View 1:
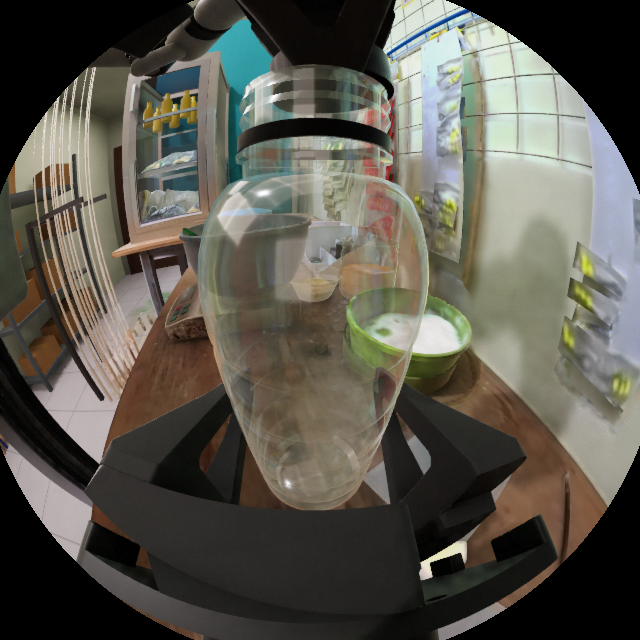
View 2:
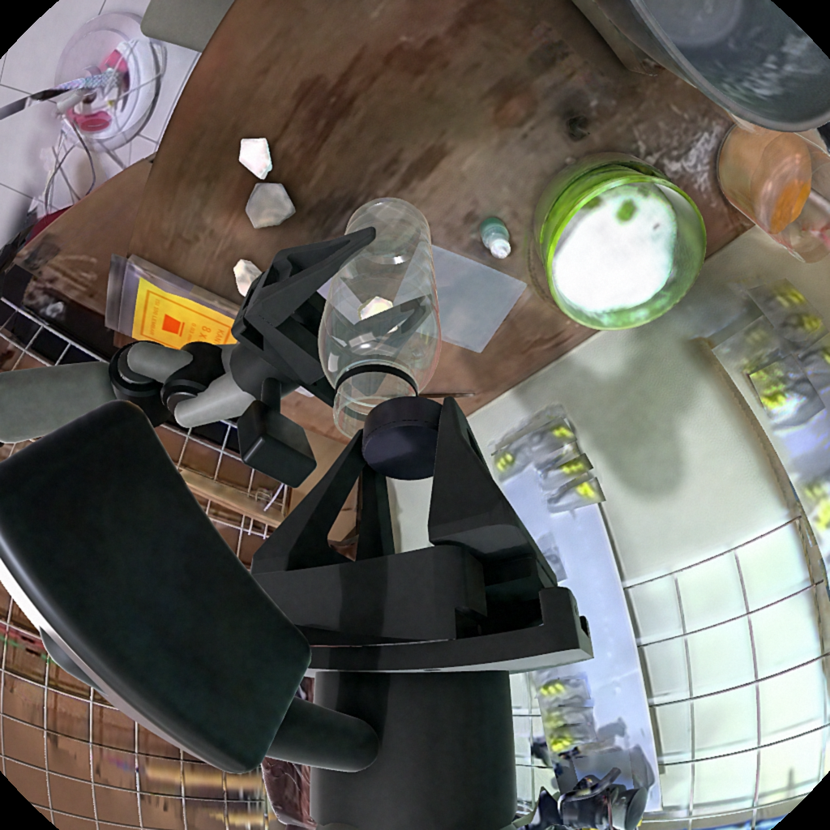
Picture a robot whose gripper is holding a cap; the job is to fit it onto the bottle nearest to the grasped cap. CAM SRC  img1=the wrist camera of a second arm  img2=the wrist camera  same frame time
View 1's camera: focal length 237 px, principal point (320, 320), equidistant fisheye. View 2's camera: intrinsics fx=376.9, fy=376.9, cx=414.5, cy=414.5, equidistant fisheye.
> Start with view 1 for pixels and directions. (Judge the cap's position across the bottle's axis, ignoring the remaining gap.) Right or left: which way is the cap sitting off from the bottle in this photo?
right
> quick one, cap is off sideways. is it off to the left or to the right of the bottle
to the right
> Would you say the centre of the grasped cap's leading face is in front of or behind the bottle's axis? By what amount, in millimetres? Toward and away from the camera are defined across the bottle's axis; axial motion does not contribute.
Behind, 15.0 mm
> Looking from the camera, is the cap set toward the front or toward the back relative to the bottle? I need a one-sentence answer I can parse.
It is set toward the back.
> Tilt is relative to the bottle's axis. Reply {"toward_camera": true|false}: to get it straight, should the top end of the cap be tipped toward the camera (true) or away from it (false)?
{"toward_camera": true}
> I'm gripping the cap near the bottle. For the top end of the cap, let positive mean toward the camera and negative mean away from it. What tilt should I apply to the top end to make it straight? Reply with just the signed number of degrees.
4
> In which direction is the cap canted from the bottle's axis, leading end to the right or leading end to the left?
Right
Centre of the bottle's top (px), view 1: (315, 95)
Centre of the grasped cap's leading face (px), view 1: (333, 95)
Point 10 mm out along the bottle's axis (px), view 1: (315, 66)
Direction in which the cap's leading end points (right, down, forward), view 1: [0.09, 0.88, 0.46]
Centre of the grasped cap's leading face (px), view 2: (409, 429)
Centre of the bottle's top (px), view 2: (374, 422)
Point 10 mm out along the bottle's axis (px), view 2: (373, 441)
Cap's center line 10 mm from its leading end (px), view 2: (409, 447)
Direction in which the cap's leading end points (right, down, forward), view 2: [-0.02, -0.73, 0.68]
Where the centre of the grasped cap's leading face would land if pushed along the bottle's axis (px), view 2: (409, 417)
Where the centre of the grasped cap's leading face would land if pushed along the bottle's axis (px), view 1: (332, 111)
